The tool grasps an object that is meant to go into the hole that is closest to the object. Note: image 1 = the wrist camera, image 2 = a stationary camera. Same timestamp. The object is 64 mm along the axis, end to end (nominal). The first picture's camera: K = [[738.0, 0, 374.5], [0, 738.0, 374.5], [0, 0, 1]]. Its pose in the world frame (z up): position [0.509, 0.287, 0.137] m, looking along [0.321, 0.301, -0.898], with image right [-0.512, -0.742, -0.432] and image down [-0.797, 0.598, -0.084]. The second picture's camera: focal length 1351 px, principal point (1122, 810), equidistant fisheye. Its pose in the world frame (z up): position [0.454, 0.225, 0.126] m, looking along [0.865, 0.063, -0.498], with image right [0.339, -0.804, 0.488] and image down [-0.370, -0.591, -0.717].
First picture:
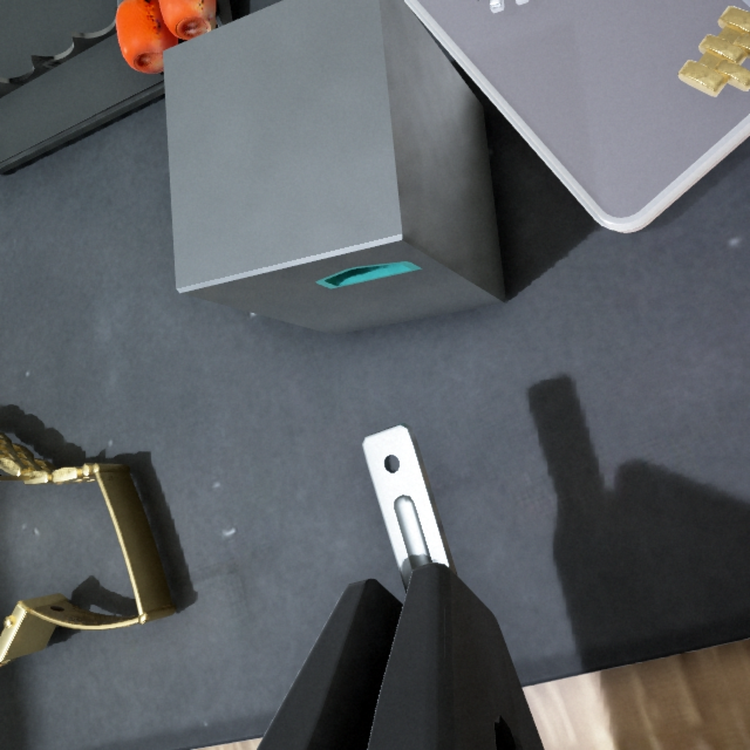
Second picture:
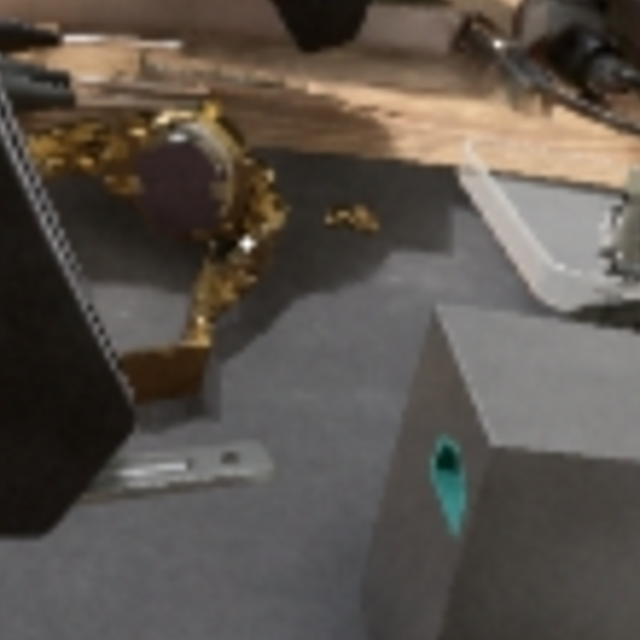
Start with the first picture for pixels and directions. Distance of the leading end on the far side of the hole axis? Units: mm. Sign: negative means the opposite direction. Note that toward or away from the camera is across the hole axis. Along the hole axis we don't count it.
-1.8

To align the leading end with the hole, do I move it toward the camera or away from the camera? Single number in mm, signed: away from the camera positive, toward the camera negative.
1.8

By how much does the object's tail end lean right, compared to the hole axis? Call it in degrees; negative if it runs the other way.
11.4

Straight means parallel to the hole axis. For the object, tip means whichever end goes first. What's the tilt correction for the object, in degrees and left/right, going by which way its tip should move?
11.4° right

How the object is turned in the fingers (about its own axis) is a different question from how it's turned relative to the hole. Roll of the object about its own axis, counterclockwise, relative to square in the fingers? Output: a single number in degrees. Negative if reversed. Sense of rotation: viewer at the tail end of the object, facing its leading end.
6.2

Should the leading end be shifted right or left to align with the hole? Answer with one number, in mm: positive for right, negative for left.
-0.7

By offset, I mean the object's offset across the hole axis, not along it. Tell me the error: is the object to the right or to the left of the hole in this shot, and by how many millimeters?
To the right, 0.7 millimeters
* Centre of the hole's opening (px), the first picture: (363, 273)
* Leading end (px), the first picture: (384, 429)
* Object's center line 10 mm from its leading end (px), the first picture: (408, 510)
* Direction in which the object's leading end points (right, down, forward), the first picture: [-0.29, -0.95, 0.16]
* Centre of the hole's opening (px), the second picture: (449, 476)
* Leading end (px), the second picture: (270, 459)
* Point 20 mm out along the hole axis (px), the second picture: (265, 463)
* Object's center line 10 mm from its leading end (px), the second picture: (174, 470)
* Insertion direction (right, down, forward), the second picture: [0.68, -0.04, 0.73]
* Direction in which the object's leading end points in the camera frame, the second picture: [0.60, -0.21, 0.77]
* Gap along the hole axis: 19.9 mm
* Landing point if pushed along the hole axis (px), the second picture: (455, 472)
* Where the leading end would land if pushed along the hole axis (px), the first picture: (369, 269)

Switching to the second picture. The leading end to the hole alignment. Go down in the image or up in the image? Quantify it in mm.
Down, 0.4 mm

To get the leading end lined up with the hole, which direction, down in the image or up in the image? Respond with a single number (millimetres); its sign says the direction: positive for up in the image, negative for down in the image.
-0.4
